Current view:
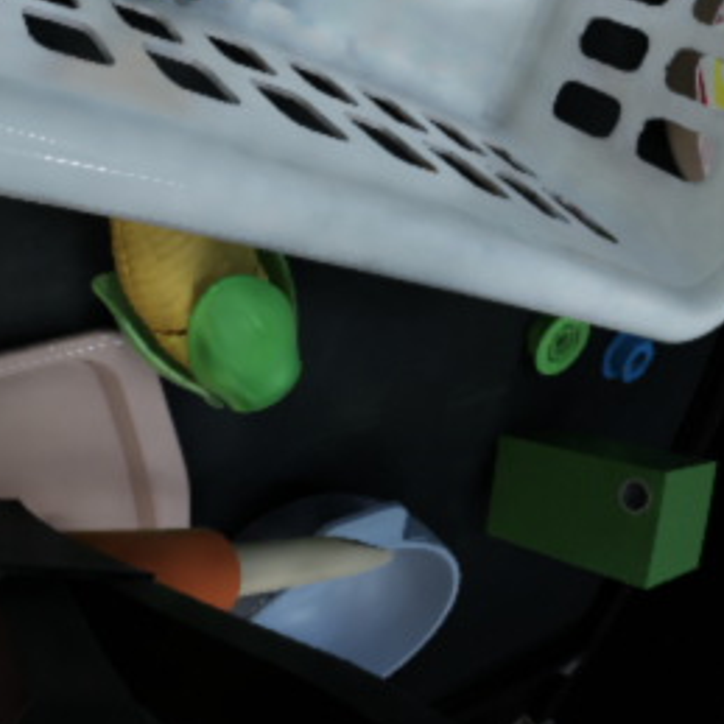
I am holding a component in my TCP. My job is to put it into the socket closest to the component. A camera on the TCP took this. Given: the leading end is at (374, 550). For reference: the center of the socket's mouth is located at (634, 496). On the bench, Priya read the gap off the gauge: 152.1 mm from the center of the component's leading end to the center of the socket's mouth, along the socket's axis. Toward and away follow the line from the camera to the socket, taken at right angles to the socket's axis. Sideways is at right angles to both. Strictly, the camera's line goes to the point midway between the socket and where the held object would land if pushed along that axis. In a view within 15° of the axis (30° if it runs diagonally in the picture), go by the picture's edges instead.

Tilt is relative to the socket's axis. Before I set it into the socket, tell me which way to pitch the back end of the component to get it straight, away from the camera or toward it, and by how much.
Away from the camera by 23°
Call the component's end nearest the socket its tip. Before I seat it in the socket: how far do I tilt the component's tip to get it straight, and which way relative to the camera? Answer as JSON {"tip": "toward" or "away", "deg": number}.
{"tip": "toward", "deg": 23}
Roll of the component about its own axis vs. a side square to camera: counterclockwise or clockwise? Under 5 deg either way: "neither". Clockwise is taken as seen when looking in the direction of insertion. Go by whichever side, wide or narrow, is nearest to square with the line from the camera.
Clockwise
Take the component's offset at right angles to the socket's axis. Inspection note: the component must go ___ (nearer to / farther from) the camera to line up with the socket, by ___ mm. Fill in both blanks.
Farther from, 4.2 mm
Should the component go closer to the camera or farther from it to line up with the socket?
Farther
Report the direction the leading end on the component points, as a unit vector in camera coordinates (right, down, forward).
[0.59, 0.23, 0.77]
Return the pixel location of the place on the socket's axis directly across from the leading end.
(364, 546)
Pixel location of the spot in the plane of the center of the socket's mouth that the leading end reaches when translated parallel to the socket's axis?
(643, 498)
